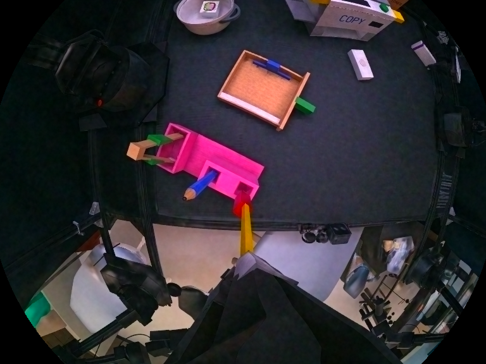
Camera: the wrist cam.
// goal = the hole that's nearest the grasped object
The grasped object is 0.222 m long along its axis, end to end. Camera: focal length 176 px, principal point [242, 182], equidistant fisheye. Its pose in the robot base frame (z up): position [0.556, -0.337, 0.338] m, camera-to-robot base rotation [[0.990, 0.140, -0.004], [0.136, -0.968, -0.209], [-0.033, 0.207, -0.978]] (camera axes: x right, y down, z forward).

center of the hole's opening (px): [243, 191]

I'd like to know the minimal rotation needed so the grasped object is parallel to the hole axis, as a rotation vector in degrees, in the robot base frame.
[3, -1, 0]
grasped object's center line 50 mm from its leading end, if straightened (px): [241, 210]
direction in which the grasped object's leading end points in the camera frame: [0.00, -0.15, 0.99]

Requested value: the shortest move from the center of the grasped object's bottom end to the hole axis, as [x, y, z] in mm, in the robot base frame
[-0.4, 5.1, 0.0]
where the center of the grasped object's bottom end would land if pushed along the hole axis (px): [243, 194]
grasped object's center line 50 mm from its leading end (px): [242, 208]
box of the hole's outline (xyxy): [233, 181, 253, 201]
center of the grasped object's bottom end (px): [242, 197]

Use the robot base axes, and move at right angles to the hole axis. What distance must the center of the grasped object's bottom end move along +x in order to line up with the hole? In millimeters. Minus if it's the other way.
0

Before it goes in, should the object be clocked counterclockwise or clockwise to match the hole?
counterclockwise

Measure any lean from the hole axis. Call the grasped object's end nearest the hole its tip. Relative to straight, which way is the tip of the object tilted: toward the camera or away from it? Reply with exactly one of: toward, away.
away

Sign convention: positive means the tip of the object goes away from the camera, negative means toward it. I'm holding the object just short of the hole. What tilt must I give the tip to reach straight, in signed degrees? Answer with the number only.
-3.2

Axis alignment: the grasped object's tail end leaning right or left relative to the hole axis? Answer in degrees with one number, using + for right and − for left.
1.4

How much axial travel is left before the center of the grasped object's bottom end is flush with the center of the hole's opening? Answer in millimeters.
Unclear at this size: probably 1 to 27 mm. A closer look would settle it.
